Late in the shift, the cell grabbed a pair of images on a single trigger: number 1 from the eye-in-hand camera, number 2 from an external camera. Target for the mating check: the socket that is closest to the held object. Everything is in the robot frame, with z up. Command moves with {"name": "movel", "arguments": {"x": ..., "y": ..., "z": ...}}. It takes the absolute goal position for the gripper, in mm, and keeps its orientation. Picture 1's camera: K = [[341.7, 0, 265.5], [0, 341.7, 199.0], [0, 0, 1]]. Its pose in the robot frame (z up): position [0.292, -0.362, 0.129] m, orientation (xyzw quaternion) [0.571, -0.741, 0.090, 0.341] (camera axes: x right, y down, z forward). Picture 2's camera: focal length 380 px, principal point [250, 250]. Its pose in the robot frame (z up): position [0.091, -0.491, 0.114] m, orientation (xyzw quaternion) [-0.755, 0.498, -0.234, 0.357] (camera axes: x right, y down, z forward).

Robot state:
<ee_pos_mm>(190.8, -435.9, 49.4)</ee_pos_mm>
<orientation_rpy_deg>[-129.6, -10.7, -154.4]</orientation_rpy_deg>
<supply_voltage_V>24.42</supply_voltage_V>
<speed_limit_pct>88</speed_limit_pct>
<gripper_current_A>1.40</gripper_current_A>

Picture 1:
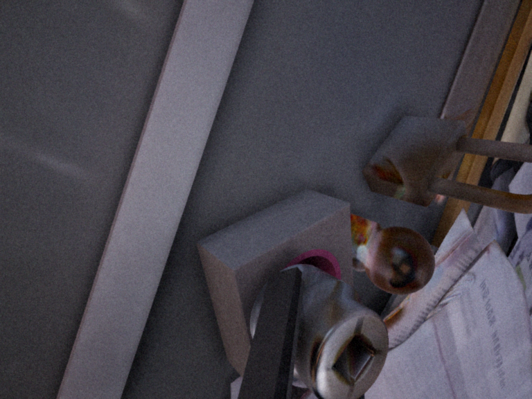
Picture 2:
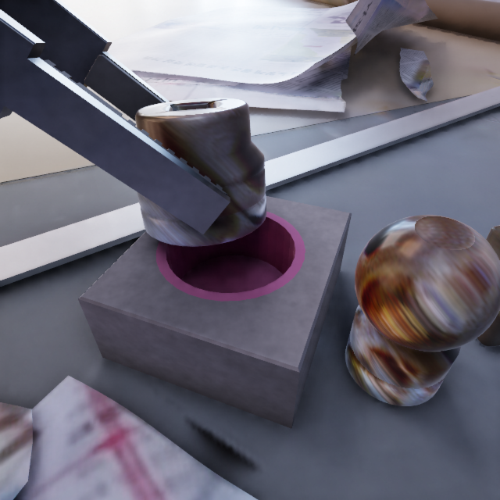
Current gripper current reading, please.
1.40 A
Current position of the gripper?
(190.8, -435.9, 49.4)
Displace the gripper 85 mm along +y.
{"name": "movel", "arguments": {"x": 190.8, "y": -350.9, "z": 49.4}}
